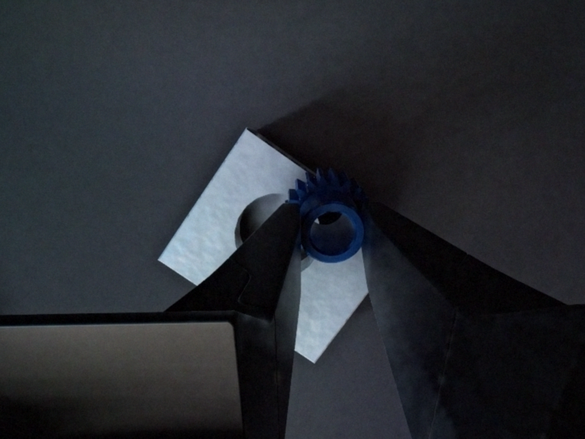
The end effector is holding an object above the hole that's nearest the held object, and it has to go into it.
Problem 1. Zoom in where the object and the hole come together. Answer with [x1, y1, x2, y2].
[210, 70, 490, 350]
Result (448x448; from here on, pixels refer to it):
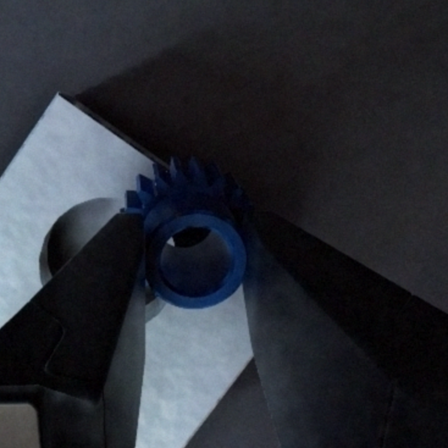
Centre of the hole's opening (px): [108, 266]
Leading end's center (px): [184, 219]
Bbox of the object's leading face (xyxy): [119, 155, 249, 279]
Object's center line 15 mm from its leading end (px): [191, 249]
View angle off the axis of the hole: 12°
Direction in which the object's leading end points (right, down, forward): [-0.01, -0.33, 0.94]
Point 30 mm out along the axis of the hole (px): [101, 310]
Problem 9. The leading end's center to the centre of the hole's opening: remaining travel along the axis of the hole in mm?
Hard to tell when looking along the axis: about 0 to 9 mm. A look from the side would help.
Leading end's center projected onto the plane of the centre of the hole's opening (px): [182, 216]
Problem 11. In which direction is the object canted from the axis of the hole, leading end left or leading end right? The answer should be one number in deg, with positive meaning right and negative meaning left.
-1
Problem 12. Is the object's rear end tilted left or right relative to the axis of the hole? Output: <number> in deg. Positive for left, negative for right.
-1
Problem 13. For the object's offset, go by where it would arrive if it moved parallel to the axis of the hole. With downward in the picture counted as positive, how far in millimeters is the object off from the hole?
-9.1 mm
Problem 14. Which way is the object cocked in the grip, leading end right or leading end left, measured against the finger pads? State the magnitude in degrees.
0°
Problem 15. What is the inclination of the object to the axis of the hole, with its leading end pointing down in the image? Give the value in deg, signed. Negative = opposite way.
-10
